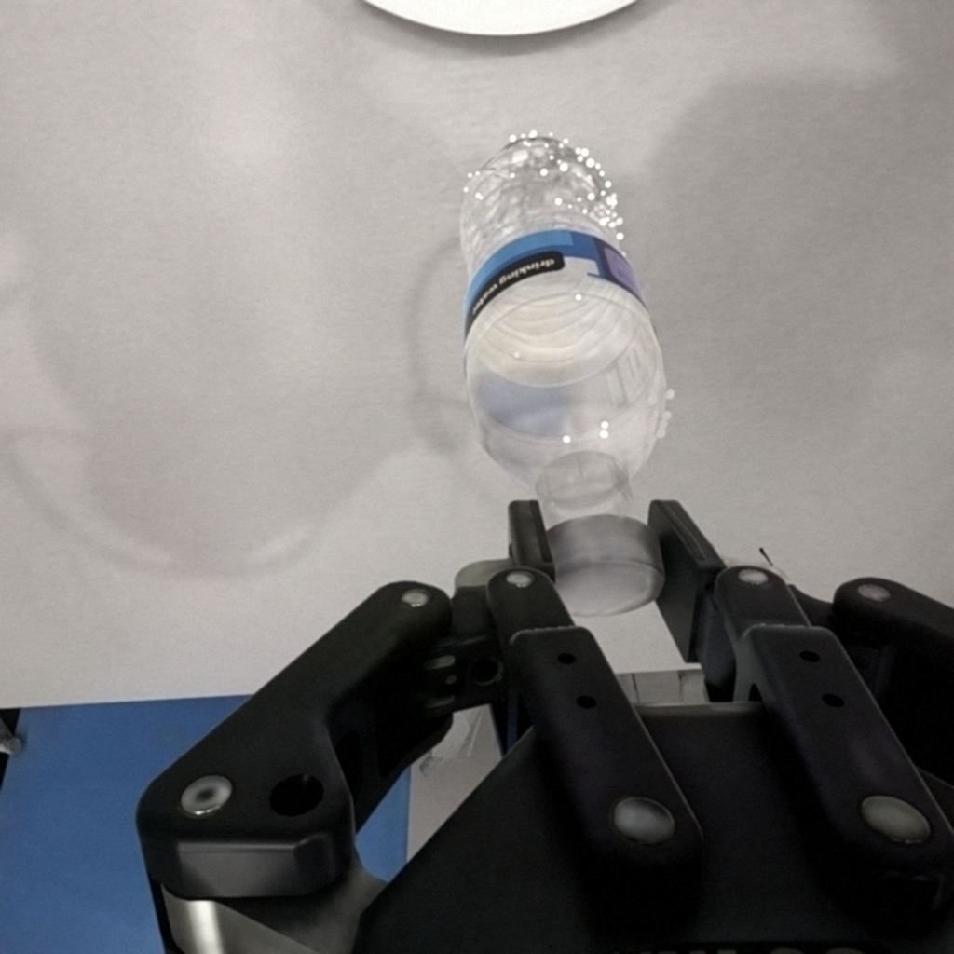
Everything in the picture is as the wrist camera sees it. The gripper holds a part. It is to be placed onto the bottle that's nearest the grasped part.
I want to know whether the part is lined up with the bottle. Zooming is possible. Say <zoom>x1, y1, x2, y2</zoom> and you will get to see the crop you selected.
<zoom>430, 410, 700, 680</zoom>
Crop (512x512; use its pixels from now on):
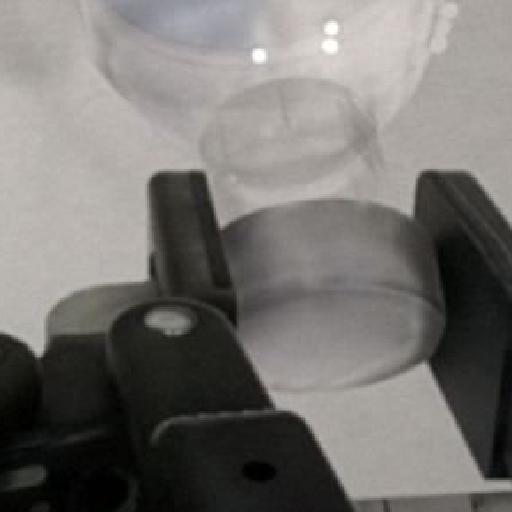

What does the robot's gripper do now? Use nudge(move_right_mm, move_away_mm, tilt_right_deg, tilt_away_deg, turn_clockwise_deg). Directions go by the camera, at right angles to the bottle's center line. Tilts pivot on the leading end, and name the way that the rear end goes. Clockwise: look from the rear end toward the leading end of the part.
nudge(-0.4, 4.5, 2, -11, 0)

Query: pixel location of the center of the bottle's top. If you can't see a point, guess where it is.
[296, 189]

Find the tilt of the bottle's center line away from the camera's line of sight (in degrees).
47.0 degrees

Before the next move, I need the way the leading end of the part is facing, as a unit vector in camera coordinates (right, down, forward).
[-0.02, -0.81, 0.58]

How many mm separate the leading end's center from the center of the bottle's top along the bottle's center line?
16.1 mm

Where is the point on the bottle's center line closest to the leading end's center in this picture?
[312, 280]

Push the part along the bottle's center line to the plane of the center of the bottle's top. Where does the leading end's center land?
[295, 166]
